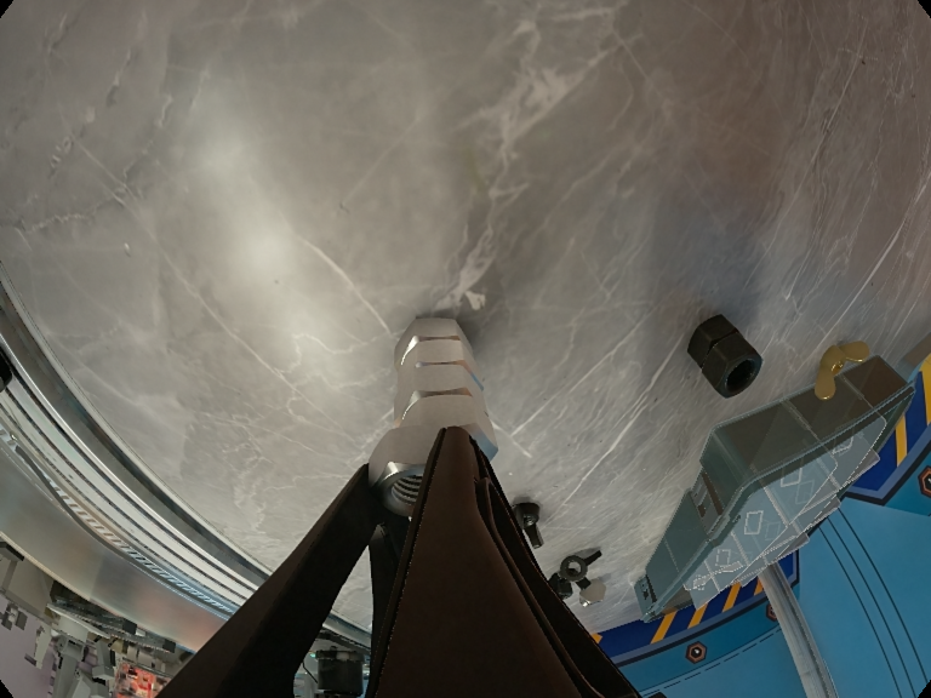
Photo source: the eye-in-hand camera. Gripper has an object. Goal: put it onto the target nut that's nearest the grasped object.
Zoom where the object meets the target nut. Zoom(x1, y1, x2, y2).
zoom(290, 360, 530, 600)
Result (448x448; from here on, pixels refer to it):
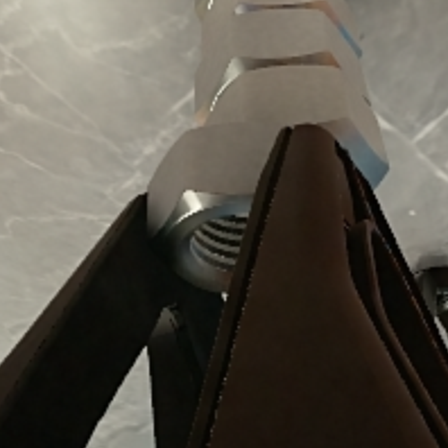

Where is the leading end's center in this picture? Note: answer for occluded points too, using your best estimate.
[245, 177]

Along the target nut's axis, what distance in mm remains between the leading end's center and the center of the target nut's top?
1.3 mm

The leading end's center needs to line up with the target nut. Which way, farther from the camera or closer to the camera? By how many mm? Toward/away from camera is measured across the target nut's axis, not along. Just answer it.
4.1 mm farther

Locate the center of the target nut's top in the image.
[295, 184]

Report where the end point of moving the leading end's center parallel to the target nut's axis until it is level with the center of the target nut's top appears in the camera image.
[245, 169]

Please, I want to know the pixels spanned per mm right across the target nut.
7.3

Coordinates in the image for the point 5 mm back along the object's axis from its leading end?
[247, 207]

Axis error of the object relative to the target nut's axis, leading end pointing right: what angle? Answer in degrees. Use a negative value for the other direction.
0.3

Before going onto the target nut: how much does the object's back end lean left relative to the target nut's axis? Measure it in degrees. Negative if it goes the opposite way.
0.3
